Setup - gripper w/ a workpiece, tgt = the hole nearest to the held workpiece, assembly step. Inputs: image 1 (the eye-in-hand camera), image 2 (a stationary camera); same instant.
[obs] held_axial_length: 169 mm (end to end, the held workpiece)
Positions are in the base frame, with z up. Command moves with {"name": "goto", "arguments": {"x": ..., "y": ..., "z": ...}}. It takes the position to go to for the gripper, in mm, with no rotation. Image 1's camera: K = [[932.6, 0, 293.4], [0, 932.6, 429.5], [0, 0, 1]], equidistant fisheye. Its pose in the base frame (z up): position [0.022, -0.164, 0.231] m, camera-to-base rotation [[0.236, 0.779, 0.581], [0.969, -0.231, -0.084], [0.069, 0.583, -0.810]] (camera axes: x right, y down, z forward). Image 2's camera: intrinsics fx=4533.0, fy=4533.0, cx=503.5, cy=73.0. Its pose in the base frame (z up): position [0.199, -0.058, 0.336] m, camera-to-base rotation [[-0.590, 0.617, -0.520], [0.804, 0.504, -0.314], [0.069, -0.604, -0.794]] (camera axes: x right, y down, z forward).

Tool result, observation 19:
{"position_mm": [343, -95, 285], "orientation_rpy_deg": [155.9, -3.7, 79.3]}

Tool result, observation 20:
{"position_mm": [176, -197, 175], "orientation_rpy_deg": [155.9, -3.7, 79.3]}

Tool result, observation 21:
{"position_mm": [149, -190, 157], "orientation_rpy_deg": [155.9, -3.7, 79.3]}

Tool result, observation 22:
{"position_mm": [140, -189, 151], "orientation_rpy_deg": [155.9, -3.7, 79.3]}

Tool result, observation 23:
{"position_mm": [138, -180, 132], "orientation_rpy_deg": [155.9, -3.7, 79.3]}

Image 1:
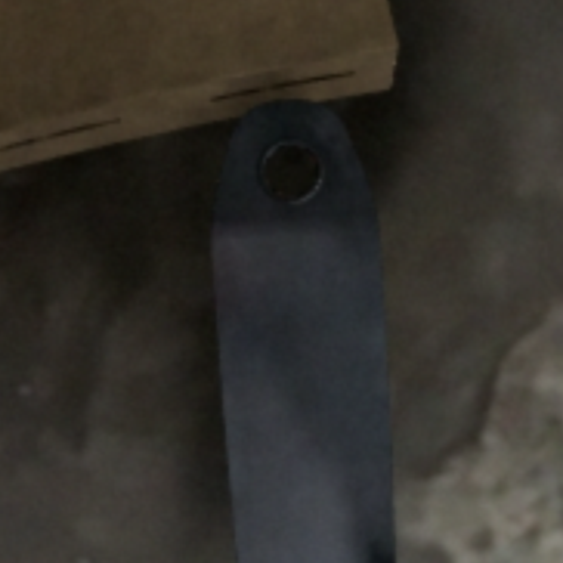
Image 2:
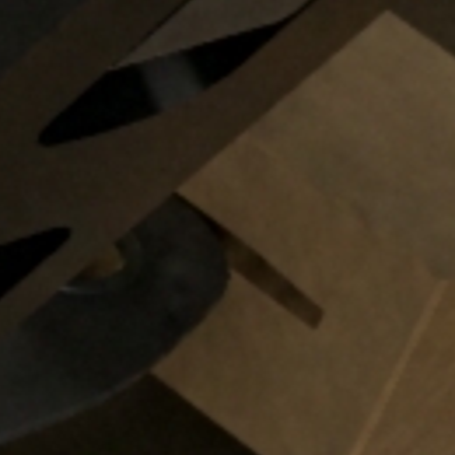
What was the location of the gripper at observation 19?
[343, -95, 285]
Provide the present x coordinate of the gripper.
138
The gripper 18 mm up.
{"name": "goto", "arguments": {"x": 138, "y": -180, "z": 150}}
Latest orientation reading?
[155.9, -3.7, 79.3]
